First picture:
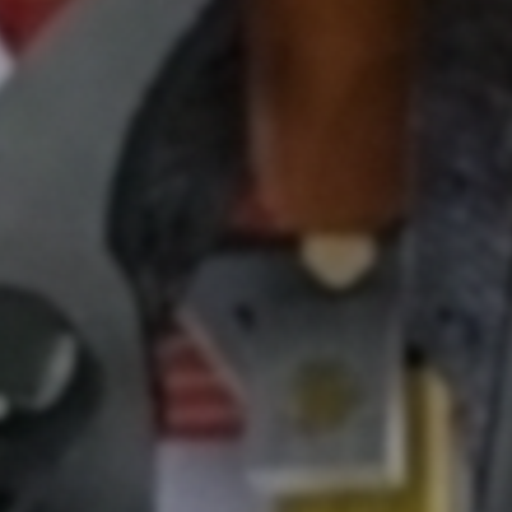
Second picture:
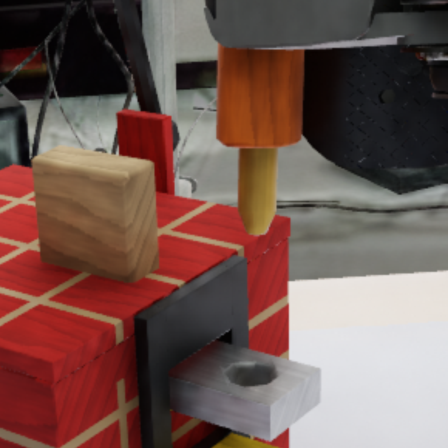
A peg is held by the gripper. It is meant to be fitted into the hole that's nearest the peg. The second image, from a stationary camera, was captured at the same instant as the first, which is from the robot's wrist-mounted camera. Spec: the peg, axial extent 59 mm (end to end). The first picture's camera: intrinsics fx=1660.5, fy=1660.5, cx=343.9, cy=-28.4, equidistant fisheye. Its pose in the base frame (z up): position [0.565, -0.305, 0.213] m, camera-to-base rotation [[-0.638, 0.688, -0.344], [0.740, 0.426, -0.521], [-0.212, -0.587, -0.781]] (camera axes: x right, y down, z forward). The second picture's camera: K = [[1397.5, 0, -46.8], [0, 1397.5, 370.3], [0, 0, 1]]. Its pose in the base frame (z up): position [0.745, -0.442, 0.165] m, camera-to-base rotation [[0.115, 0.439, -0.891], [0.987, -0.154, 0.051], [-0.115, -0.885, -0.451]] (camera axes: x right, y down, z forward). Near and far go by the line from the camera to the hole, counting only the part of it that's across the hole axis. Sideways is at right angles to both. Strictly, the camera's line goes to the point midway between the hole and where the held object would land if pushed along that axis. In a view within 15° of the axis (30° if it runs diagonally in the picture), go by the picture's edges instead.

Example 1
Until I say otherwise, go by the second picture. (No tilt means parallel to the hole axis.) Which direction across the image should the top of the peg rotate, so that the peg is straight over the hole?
Left
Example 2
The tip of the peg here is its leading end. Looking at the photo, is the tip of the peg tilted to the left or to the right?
To the left.
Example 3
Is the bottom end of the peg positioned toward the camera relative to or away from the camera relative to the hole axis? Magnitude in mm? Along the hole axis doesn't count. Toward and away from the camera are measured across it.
away, 7.8 mm
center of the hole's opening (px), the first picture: (317, 392)
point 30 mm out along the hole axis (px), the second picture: (247, 209)
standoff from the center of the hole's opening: 22.6 mm
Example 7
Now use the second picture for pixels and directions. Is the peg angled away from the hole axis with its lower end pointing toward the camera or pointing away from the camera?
toward
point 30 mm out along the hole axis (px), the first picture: (243, 271)
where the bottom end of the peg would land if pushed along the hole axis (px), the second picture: (258, 352)
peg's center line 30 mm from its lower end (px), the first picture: (335, 79)
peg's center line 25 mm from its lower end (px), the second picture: (259, 83)
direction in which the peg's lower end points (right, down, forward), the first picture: [0.00, 0.66, 0.75]
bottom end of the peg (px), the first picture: (338, 270)
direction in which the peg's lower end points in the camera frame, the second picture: [0.03, 0.97, 0.26]
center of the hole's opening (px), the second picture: (250, 373)
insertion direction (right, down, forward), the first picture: [0.21, 0.59, 0.78]
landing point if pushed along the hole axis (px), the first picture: (383, 361)
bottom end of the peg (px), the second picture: (256, 233)
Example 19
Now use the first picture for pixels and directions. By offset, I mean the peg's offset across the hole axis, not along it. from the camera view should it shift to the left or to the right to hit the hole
to the left
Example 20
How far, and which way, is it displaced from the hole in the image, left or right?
7.9 mm right
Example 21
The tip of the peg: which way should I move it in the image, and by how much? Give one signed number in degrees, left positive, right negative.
-12.8°
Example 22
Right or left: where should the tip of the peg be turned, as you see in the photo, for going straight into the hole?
right
